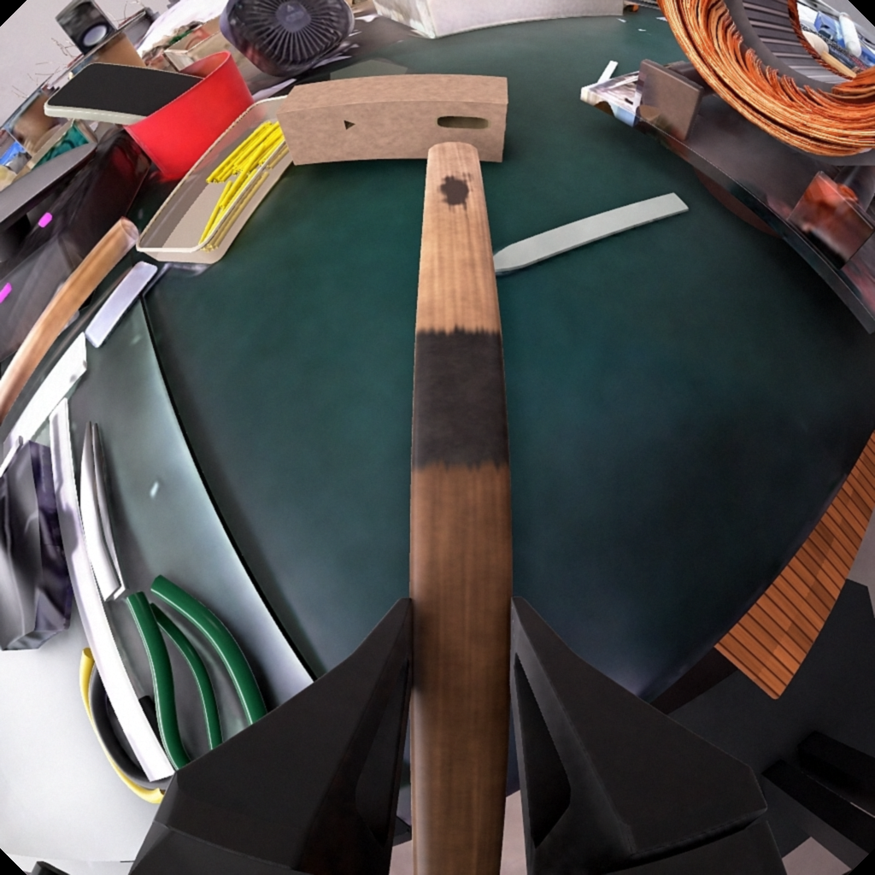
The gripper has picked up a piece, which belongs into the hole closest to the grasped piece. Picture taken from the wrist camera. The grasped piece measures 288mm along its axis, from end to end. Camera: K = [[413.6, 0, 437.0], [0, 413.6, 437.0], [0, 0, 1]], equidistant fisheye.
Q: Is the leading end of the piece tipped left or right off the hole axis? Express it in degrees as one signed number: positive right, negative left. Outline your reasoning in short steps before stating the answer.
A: Leading end at (452, 143)
50 mm back along its center line: (455, 210)
If it were straight, that would be at (443, 212)
The difference has a component of 11.7 px right
At about 2.6 px/mm, that's 11.7 / 2.6 = 4.5 mm
Its back end leans asin(4.5 / 50) = 5° that way, so its leading end points left
Answer: -5
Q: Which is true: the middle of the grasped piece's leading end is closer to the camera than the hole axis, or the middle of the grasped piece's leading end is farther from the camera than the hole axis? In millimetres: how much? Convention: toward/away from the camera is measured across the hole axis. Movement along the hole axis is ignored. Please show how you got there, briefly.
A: Leading end at (452, 143), hole at (462, 122)
Gap along the axis ≈ 20.8 mm
Pushed straight in, it lands at (455, 122)
Its miss has a component of 0.5 px farther from the camera
Scale that way ≈ 1.58 px/mm
Offset = 0.5 / 1.58 = 0.3 mm
Answer: farther, 0.3 mm
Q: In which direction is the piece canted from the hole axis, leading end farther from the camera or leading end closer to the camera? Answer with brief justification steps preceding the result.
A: If it were straight, the piece would be seen about 34° from end-on
It's seen about 33° from end-on
Its back end leans 34 - 33 = 1° closer to the camera, so its leading end points farther from the camera
Answer: farther
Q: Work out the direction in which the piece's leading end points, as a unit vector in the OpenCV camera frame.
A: [0.00, -0.96, 0.28]
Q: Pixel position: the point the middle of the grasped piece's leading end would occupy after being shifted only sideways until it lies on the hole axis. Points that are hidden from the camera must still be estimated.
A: (460, 143)
